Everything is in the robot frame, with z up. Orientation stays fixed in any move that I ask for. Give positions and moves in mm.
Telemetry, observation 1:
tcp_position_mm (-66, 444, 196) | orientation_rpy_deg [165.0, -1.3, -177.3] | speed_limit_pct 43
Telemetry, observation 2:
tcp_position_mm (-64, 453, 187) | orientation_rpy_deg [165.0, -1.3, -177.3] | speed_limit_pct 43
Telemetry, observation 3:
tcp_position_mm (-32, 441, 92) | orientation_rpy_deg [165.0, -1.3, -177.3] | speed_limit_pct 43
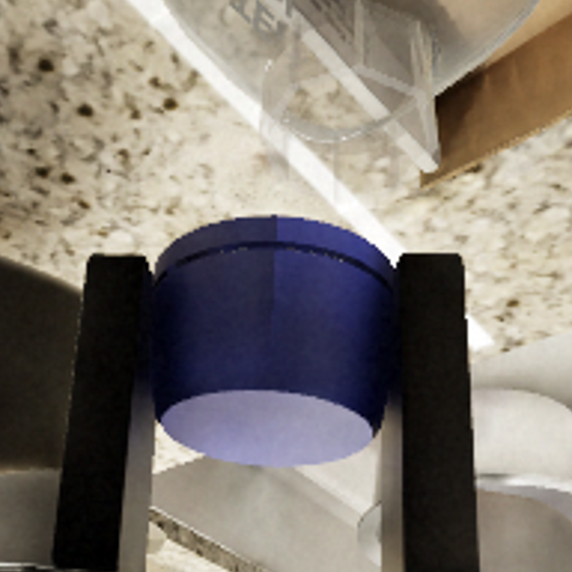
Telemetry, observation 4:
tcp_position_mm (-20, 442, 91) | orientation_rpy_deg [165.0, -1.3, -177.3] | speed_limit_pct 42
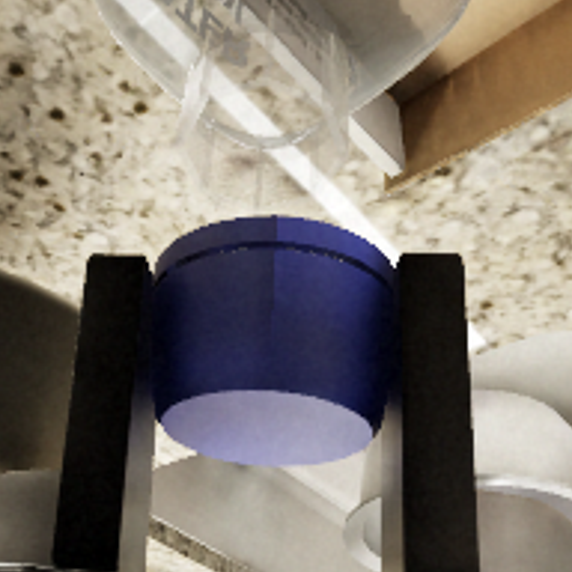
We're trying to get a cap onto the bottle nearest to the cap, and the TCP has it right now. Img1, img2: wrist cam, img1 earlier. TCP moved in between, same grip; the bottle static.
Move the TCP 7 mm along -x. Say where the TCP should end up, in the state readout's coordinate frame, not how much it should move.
(-27, 442, 91)
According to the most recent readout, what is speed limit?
42%
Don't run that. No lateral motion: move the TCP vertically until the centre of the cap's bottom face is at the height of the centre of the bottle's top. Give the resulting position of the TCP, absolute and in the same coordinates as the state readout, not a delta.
(-20, 442, 67)
